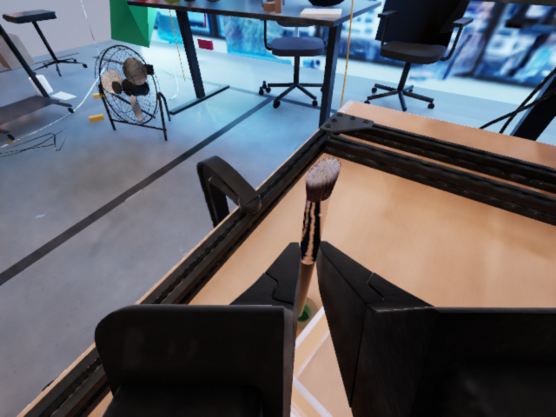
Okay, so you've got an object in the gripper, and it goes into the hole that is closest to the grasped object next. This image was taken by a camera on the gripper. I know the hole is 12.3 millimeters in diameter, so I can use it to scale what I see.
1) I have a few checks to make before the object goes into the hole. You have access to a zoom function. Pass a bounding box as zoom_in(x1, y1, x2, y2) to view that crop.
zoom_in(240, 270, 340, 370)
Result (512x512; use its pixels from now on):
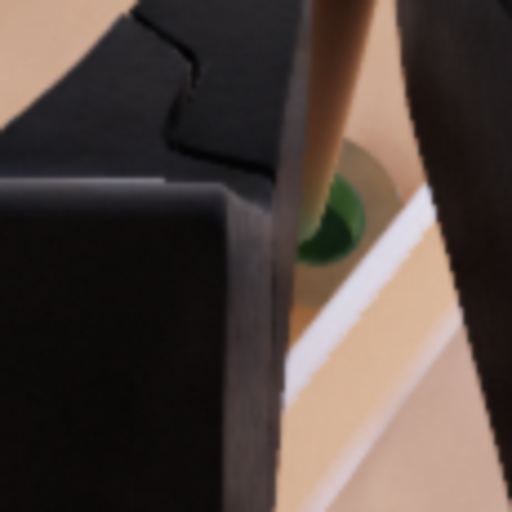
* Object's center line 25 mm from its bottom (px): (306, 160)
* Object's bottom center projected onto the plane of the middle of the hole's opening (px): (294, 225)
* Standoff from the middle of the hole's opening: 1.8 mm
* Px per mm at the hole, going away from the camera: 7.1
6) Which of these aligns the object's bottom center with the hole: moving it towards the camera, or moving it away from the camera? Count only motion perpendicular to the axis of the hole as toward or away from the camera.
Away
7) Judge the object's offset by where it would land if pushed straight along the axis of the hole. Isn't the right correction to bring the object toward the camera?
No
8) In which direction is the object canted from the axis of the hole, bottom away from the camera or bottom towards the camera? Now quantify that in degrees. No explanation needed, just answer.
6 degrees away
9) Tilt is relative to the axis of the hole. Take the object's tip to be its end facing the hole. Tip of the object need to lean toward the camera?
Yes
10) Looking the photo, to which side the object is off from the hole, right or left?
Left
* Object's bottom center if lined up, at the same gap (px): (315, 210)
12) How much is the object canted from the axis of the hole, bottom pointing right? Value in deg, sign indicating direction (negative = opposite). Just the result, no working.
-2
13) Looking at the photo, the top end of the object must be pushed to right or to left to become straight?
left
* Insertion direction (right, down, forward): [0.02, 0.70, 0.72]
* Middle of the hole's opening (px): (315, 215)
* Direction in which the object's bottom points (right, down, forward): [0.00, 0.62, 0.78]
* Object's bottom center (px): (295, 220)
